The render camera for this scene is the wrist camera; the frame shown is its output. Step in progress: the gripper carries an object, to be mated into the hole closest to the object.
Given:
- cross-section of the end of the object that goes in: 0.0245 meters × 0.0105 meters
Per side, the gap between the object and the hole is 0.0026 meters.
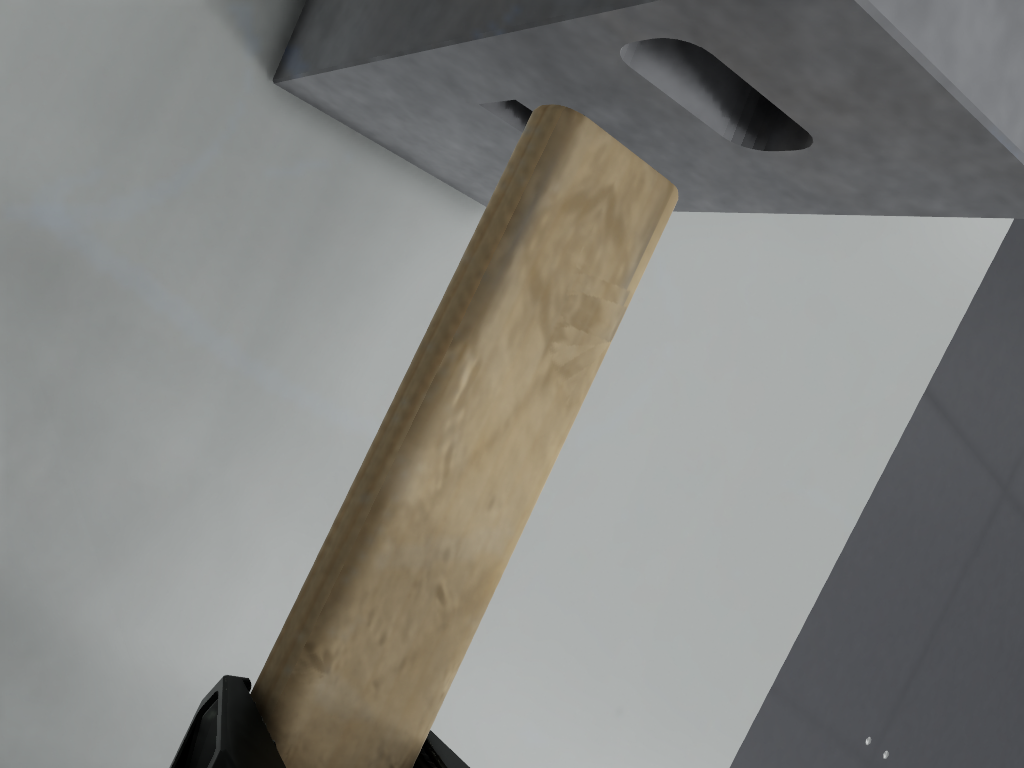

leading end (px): (610, 149)
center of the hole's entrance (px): (717, 98)
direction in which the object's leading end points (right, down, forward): [0.43, -0.90, 0.09]
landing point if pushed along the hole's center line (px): (637, 80)
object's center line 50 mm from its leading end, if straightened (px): (476, 490)
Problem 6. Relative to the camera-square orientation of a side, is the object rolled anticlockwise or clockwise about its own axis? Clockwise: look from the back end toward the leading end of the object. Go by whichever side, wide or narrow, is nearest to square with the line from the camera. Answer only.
clockwise
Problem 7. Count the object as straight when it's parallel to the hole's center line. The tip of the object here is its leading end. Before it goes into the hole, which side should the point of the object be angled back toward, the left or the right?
It should be angled back toward the left.
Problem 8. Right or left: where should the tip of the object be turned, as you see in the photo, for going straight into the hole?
left
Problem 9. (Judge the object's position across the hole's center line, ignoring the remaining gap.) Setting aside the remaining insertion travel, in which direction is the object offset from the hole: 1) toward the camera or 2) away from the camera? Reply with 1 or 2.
2
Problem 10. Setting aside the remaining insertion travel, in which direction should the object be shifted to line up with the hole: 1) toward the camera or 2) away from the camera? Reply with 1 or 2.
1
